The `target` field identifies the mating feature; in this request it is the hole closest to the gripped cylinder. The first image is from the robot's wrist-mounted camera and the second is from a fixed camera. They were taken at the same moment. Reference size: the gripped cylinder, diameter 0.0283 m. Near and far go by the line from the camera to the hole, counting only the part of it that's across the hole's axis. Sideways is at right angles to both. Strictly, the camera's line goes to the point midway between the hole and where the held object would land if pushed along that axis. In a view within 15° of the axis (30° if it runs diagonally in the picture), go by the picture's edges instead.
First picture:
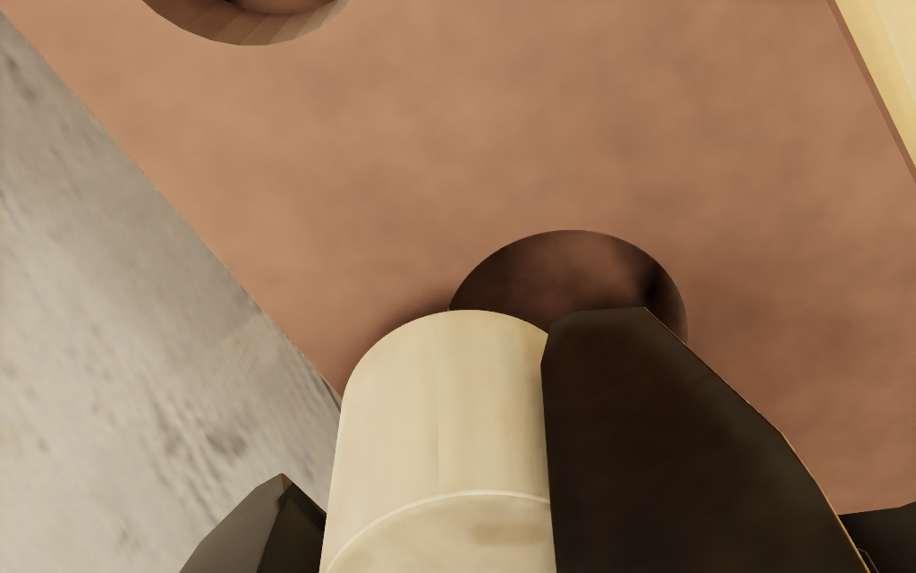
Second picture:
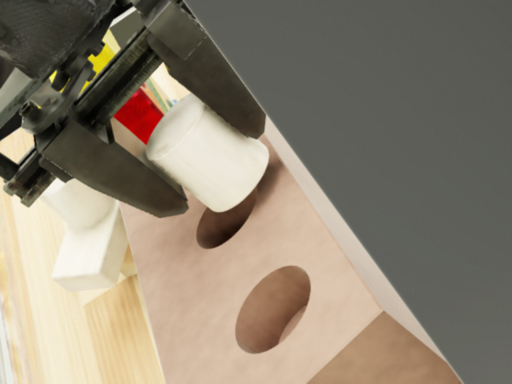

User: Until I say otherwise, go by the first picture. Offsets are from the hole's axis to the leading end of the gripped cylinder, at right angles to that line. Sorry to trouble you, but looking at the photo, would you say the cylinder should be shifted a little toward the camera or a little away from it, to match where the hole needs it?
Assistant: toward
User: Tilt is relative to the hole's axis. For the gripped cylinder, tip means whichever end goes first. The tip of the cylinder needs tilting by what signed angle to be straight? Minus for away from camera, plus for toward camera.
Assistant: -2°
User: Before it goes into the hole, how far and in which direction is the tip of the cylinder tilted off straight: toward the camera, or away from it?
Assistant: 2° toward the camera
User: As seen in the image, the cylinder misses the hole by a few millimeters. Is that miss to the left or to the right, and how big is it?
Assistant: To the left, 12.4 mm
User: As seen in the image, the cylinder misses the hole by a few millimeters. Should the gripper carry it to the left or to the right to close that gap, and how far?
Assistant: To the right, 12.4 mm
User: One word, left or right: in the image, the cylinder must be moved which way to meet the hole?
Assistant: right
